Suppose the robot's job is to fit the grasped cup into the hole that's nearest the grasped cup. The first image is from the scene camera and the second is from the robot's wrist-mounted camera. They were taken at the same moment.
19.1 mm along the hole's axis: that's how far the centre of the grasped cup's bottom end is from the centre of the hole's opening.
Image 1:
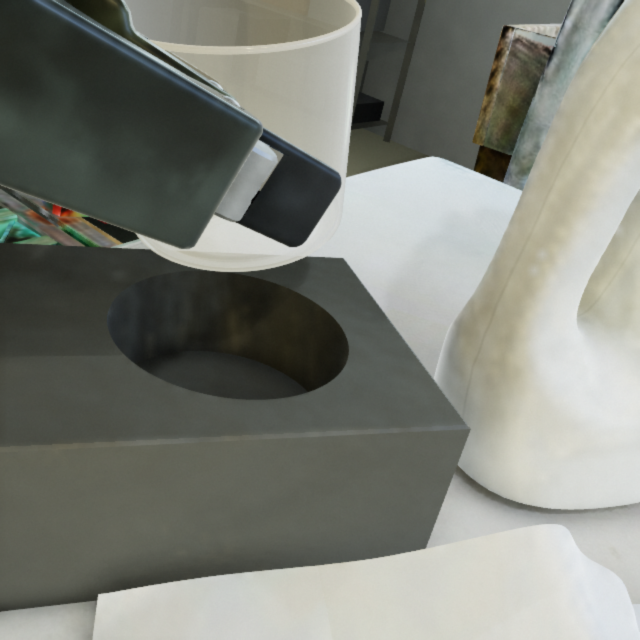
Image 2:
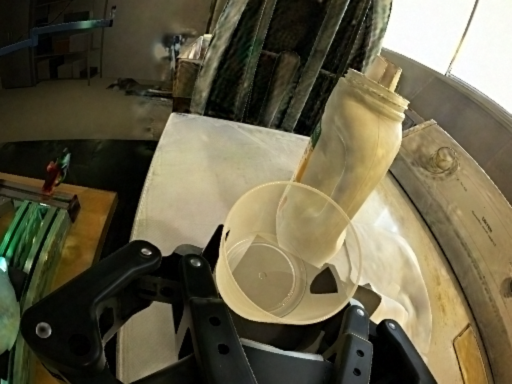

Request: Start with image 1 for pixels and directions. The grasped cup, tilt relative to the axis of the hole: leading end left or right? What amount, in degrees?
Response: 10.4° right
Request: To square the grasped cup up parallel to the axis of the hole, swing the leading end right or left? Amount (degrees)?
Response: 10.4° left
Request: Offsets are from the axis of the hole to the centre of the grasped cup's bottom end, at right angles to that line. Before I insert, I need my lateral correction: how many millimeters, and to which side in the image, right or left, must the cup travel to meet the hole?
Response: 3.2 mm, right
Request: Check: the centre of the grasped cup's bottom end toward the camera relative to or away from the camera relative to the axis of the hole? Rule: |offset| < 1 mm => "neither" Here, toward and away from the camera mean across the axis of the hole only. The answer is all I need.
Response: away
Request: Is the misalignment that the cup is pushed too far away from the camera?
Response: Yes
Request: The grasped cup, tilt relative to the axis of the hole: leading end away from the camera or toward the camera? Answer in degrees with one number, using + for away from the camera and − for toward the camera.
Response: +7.5
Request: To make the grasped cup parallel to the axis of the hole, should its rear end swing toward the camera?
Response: no
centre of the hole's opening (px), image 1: [231, 327]
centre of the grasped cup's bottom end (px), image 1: [237, 220]
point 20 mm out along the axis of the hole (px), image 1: [243, 261]
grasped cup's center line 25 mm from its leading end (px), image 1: [234, 139]
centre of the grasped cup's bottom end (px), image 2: [262, 276]
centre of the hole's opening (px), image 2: [284, 310]
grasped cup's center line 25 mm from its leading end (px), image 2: [274, 266]
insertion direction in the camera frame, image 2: [-0.28, 0.70, 0.65]
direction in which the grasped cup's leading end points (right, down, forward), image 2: [-0.25, 0.55, 0.80]
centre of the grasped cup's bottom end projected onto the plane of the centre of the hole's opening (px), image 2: [253, 286]
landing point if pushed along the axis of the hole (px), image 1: [228, 278]
